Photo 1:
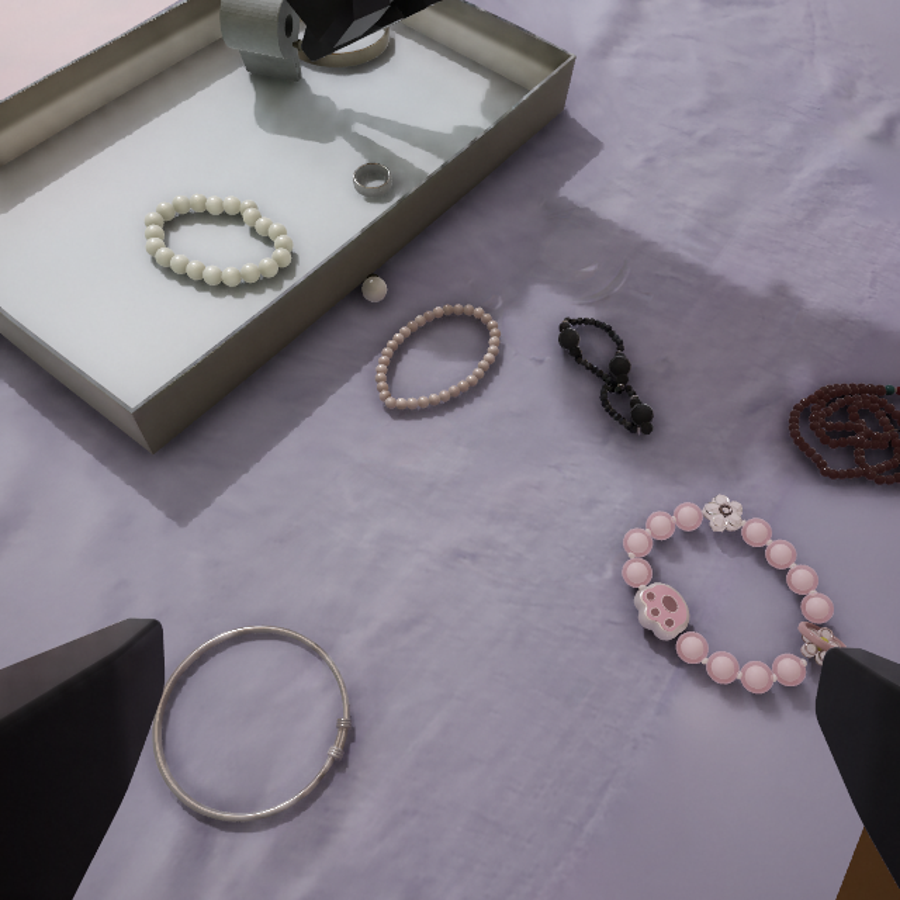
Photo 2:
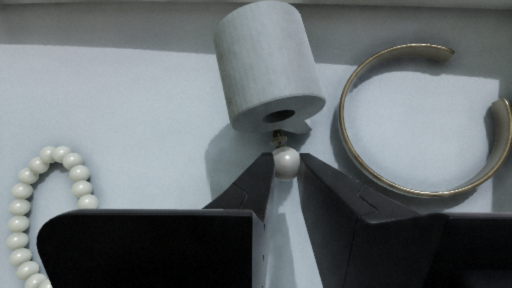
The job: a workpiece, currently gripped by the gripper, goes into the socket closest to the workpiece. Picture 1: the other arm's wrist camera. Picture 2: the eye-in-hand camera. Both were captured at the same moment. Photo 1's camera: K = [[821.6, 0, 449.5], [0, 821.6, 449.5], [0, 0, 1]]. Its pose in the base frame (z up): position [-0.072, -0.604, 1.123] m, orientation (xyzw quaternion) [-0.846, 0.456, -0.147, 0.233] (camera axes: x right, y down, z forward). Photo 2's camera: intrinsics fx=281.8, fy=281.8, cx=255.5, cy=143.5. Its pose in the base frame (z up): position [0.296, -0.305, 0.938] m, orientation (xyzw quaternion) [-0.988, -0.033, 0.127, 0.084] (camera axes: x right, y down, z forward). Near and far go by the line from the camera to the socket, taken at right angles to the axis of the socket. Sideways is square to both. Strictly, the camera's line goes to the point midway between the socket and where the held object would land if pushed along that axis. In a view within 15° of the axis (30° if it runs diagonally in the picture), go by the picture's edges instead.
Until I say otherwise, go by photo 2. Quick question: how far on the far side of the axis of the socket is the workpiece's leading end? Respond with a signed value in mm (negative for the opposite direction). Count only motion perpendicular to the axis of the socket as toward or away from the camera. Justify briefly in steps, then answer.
Photo 2: leading end at [276, 130], socket at [278, 116]
Photo 1: leading end at [292, 44], socket at [288, 26]
Let g be the gap along the axis, d the offset away from photo 2's camera, and s the offset to the right in photo 2
s ≈ -2.1 mm
In photo 2 it looks 5.1 mm out along the axis: 0.95 g + 0.3 d = 5.1
In photo 1 it looks 9.4 mm across the axis (down is positive): 0.89 d - 0.45 s = 9.4
Solving: g = 2.4 mm, d = 9.5 mm
So: 9.5
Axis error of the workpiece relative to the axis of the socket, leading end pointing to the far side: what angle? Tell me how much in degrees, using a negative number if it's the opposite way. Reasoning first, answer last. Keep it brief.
If it were straight, the workpiece would be seen about 75° from end-on
It's seen about 71° from end-on
Its rear end leans 75 - 71 = 4° to the near side, so its leading end points to the far side
So: 4
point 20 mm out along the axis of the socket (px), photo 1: [321, 32]
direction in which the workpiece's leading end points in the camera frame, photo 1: [-0.97, -0.17, 0.15]
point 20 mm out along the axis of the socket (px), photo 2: [291, 169]
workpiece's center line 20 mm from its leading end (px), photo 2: [289, 178]
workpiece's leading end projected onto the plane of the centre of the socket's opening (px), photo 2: [274, 124]
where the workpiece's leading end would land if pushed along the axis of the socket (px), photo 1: [289, 43]
